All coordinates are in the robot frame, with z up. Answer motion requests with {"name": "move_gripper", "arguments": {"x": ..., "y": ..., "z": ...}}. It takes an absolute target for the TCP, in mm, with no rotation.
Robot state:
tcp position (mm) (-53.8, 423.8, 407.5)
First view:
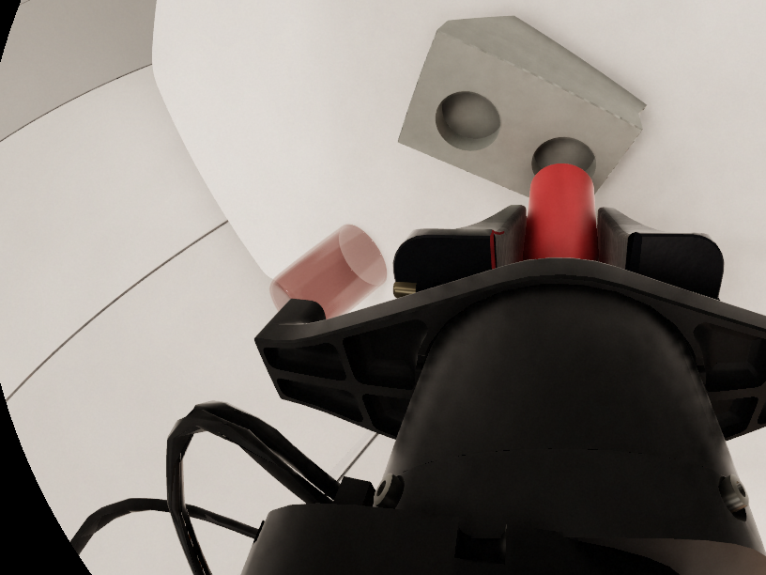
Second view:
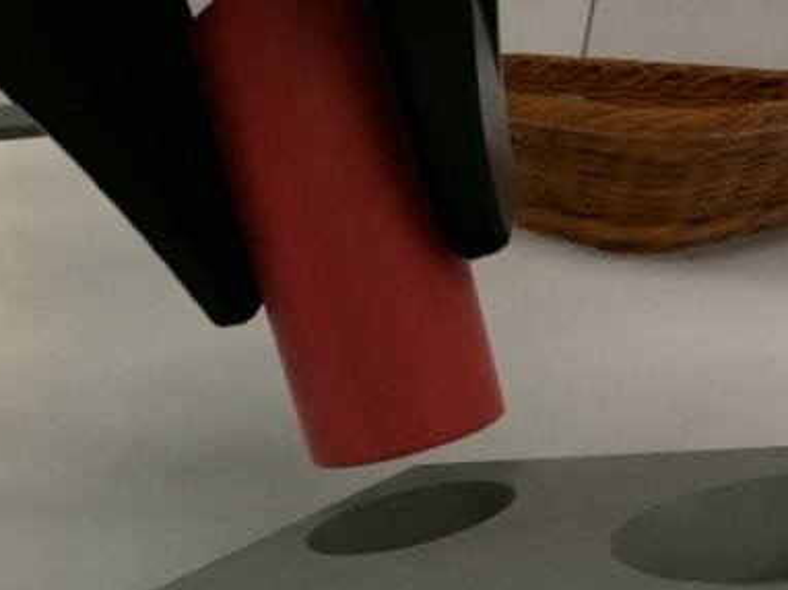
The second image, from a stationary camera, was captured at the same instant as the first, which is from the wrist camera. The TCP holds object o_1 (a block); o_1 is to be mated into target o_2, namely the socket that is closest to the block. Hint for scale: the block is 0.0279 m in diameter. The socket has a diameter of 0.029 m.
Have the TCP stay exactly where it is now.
{"name": "move_gripper", "arguments": {"x": -53.8, "y": 423.8, "z": 407.5}}
